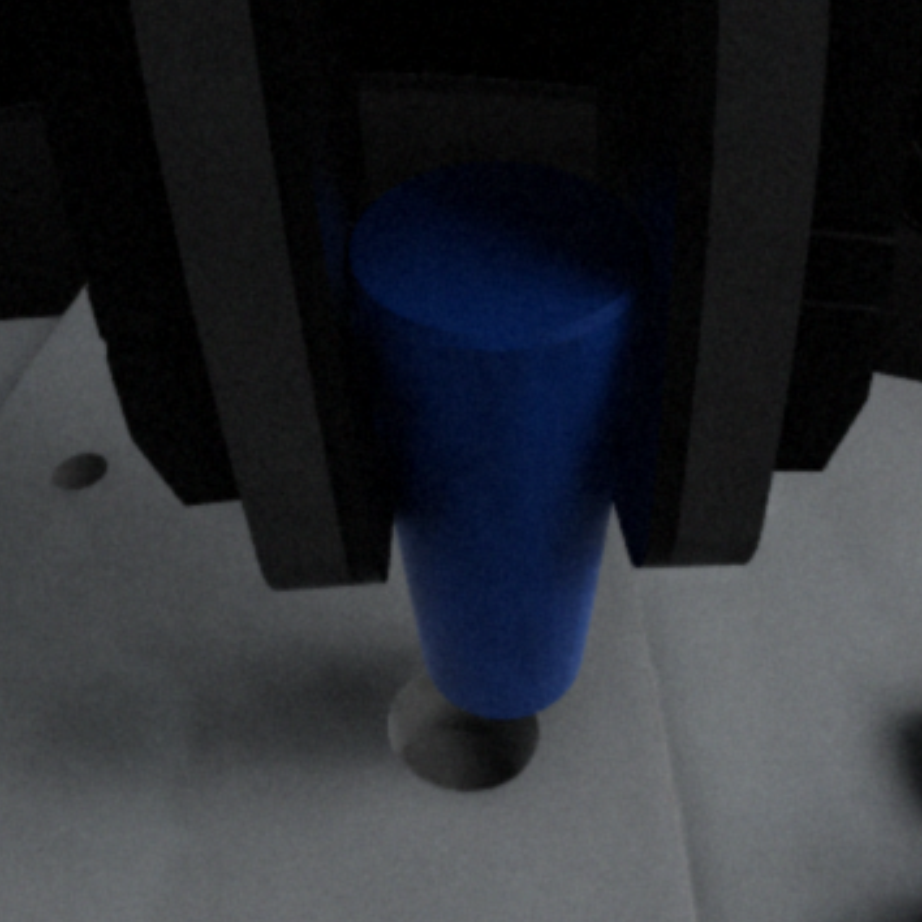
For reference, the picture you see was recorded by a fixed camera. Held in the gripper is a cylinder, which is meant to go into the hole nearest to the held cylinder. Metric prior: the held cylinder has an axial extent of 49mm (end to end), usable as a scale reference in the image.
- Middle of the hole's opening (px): (463, 725)
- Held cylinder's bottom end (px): (503, 645)
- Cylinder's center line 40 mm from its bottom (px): (498, 358)
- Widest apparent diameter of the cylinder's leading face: 160 px
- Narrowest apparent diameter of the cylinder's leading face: 145 px
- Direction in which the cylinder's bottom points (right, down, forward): [0.05, 0.43, 0.90]
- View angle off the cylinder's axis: 25°
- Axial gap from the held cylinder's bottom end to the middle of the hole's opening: 14 mm
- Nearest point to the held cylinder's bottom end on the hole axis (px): (476, 645)
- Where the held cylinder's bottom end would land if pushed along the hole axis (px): (487, 725)
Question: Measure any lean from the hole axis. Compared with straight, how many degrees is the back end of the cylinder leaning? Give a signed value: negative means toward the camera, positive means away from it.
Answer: -16°
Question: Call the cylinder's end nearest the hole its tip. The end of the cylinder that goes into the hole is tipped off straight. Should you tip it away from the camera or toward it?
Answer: toward
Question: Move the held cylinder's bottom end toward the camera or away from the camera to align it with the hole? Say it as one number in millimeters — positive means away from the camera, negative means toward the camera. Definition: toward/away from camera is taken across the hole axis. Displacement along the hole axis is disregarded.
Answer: -1
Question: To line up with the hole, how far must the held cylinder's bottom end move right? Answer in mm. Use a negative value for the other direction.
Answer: -3
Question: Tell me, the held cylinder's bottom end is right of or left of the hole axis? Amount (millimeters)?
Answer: Right, 3 mm
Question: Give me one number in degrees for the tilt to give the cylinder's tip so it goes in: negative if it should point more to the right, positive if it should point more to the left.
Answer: +5°
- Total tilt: 17°
